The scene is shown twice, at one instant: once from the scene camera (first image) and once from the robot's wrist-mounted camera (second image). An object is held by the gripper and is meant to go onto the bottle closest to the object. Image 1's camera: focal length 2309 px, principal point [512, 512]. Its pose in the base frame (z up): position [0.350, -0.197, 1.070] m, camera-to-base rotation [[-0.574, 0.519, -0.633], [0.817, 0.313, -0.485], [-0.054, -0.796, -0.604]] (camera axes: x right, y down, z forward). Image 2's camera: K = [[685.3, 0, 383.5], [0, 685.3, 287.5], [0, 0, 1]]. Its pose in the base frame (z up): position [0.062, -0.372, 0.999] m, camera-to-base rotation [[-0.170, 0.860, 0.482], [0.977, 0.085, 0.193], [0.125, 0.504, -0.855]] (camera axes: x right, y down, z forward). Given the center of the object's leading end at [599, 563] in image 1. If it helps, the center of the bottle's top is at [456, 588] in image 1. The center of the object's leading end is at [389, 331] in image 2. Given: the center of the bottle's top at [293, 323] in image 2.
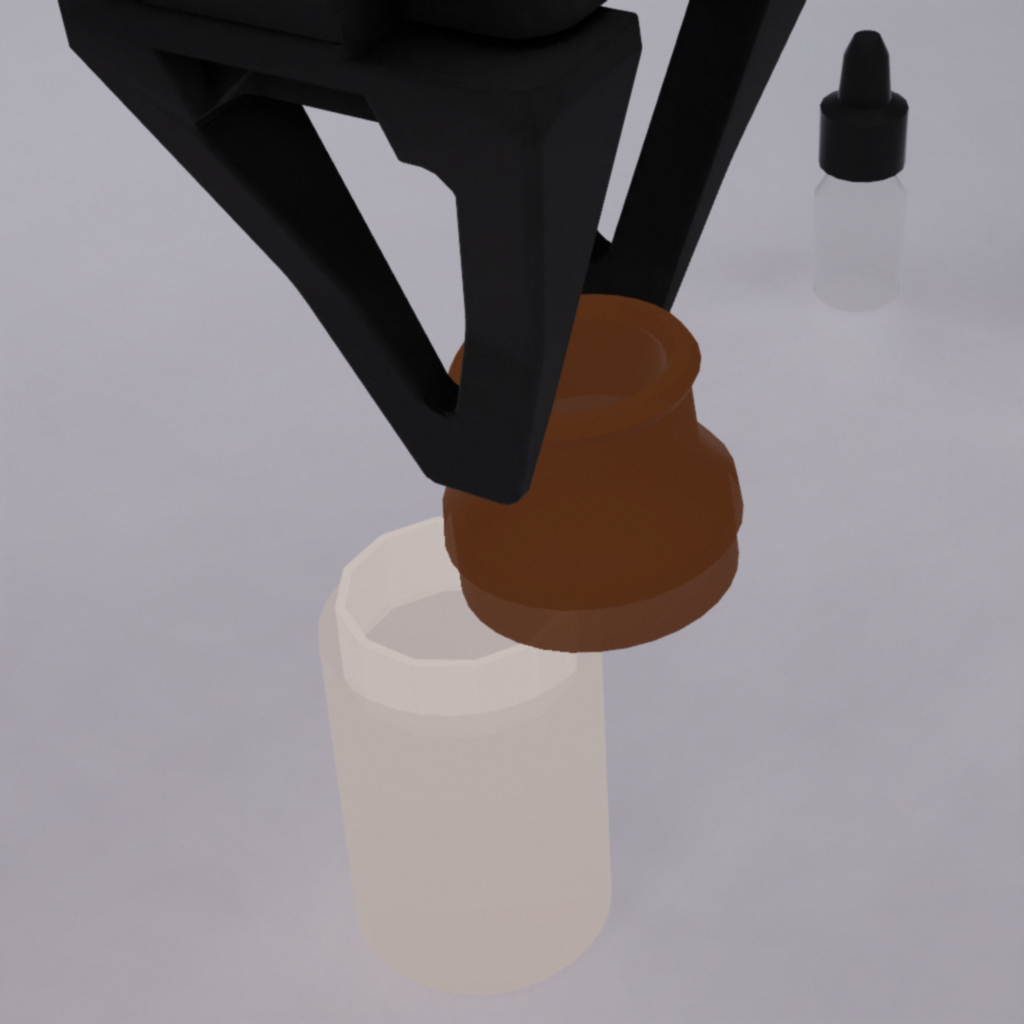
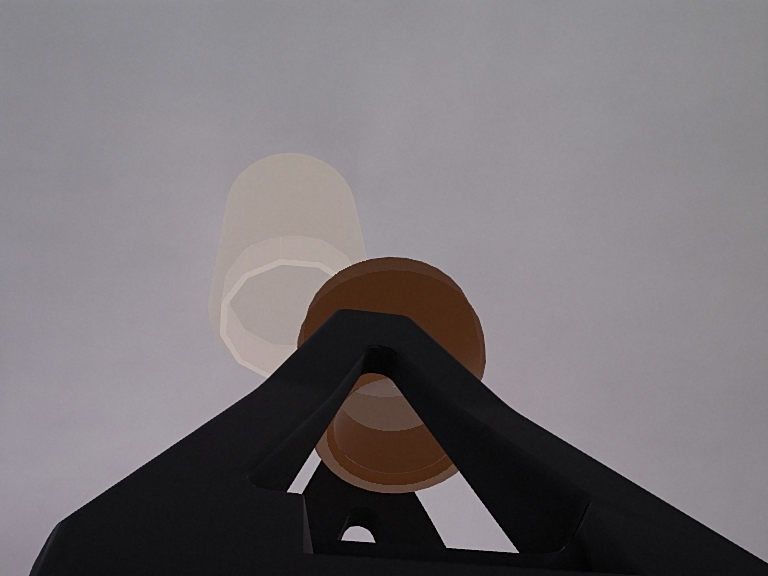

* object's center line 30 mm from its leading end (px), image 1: [574, 381]
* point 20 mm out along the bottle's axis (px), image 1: [446, 476]
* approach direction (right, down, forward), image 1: [0.05, 0.80, 0.60]
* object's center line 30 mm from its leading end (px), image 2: [397, 420]
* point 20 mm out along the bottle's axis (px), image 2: [294, 375]
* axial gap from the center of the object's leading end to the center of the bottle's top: 9 mm
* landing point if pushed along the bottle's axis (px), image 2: [384, 309]
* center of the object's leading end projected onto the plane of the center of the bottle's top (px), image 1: [601, 615]
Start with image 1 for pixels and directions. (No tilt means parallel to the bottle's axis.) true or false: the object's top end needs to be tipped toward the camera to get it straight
true
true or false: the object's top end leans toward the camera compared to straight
false
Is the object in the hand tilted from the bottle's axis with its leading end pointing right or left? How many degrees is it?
right, 4°
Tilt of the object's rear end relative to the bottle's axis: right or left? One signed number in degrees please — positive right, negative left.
-4
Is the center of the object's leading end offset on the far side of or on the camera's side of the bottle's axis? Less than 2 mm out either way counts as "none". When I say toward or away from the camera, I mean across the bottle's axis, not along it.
camera's side
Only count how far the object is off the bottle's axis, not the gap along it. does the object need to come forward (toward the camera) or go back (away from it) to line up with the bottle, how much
back, 8 mm
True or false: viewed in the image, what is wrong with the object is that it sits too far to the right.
True
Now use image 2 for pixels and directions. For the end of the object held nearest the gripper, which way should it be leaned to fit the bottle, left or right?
right
